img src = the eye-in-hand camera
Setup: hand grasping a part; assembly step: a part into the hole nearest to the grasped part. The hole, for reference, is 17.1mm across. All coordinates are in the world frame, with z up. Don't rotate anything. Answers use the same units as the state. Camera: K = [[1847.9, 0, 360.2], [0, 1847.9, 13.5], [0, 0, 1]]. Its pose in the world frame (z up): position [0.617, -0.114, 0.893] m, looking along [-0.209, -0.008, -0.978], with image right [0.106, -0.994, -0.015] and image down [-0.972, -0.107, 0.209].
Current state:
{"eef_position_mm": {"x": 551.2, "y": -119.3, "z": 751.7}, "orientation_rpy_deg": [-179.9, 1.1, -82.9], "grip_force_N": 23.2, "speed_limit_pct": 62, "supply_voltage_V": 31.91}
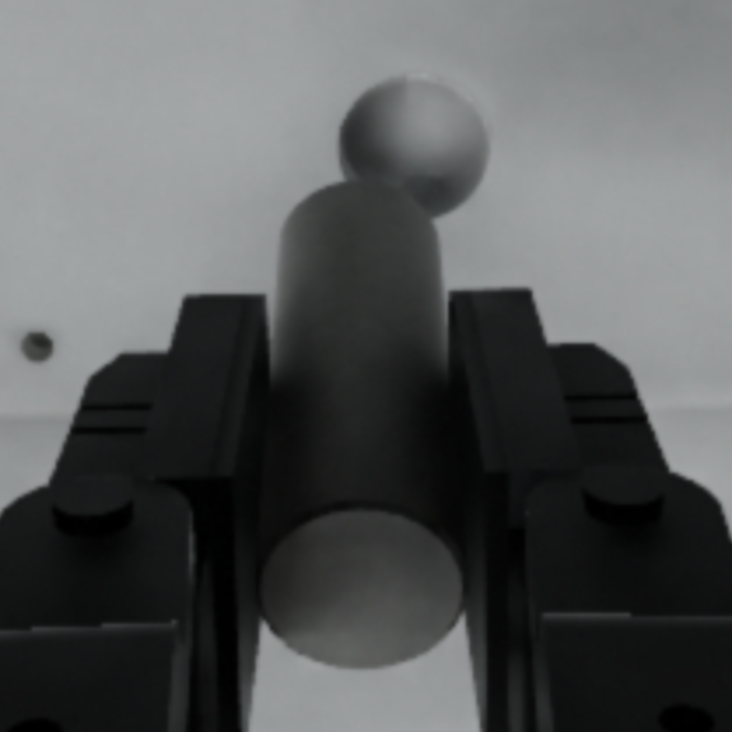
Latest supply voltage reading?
31.91 V

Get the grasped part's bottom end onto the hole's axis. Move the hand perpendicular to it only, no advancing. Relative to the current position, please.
{"x": 2.6, "y": -5.6, "z": 0.0}

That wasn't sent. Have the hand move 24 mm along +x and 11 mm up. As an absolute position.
{"x": 575.2, "y": -119.3, "z": 762.7}
